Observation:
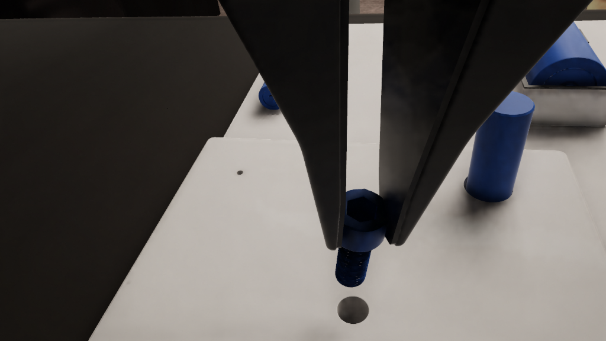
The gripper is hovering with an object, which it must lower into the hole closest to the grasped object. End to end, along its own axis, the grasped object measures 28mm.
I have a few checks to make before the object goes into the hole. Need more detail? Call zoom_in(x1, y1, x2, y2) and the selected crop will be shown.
zoom_in(250, 121, 470, 341)
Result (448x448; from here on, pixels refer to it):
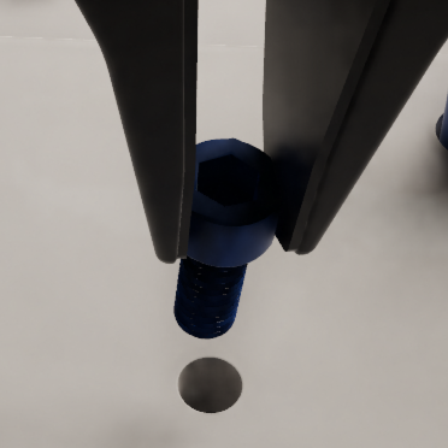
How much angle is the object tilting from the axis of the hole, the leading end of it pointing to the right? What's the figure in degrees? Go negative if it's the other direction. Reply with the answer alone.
-7
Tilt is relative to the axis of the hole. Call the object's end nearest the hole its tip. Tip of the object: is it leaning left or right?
Left.
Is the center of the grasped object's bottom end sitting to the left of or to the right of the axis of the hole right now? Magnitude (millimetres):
0.4 mm left
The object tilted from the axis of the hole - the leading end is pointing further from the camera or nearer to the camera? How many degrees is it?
7 deg further
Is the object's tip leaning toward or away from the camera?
It's leaning away from the camera.
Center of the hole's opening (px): (209, 383)
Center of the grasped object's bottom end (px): (204, 313)
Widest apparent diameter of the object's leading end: 63 px
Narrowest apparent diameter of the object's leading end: 53 px
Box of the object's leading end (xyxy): [173, 287, 235, 341]
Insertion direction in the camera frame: [0.09, 0.77, 0.63]
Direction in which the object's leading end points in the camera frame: [-0.02, 0.69, 0.72]
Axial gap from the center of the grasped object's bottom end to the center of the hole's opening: 15.9 mm
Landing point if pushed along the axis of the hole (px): (207, 384)
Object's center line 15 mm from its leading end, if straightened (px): (201, 236)
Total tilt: 10 deg
